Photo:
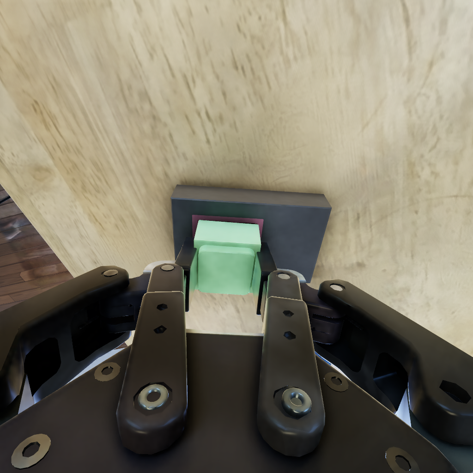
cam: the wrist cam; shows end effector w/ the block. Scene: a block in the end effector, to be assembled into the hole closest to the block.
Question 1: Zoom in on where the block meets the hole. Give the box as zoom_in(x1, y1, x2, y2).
zoom_in(190, 200, 310, 320)
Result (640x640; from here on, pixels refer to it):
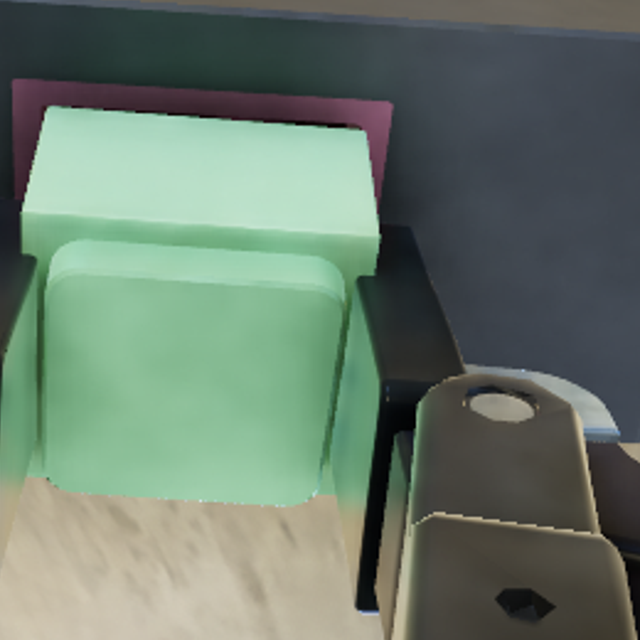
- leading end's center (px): [196, 248]
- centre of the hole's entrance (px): [194, 245]
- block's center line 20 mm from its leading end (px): [190, 370]
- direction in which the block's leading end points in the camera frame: [0.00, -0.54, 0.84]
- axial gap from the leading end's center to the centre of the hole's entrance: 2.9 mm
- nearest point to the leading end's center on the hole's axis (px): [193, 261]
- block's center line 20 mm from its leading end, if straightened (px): [188, 372]
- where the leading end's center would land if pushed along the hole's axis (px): [197, 232]
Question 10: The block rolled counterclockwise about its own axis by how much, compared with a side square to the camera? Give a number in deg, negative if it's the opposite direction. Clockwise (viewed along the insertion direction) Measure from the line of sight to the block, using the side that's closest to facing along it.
-1
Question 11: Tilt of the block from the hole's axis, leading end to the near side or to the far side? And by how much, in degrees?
far side, 1°
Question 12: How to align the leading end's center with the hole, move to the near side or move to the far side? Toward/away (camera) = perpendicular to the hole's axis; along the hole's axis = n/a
far side
